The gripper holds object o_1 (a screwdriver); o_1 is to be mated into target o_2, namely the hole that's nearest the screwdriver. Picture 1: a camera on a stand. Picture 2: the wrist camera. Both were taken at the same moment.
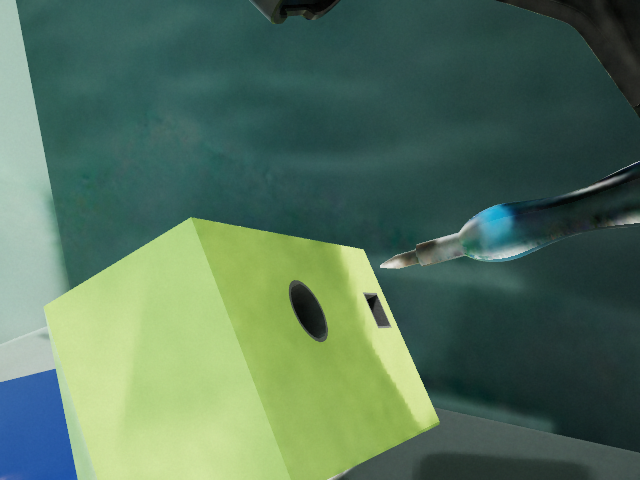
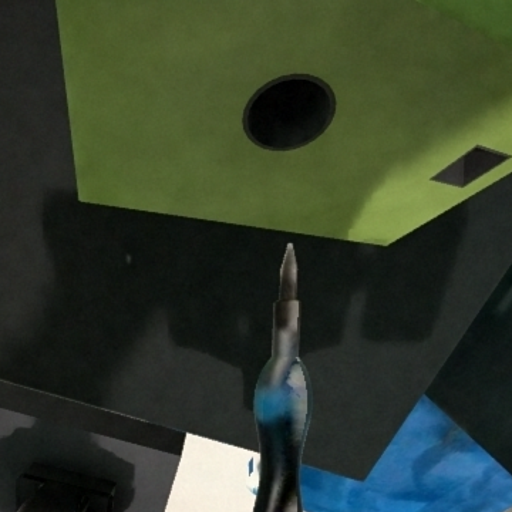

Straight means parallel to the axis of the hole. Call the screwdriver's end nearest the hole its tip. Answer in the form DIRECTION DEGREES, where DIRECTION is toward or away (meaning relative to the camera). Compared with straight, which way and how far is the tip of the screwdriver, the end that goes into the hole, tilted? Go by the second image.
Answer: toward 10
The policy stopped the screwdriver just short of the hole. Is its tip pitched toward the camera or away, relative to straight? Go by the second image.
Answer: Its tip is pitched toward the camera.
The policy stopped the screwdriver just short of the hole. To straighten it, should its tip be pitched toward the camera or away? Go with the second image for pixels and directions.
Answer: Its tip should be pitched away from the camera.
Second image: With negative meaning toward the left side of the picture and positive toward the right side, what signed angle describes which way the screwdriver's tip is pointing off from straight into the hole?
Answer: +5°
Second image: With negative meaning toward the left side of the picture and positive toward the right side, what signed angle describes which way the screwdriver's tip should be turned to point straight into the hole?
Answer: -5°
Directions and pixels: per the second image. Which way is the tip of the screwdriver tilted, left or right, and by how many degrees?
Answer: Right, 5 degrees
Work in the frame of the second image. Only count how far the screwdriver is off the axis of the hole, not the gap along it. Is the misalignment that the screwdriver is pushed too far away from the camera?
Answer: No
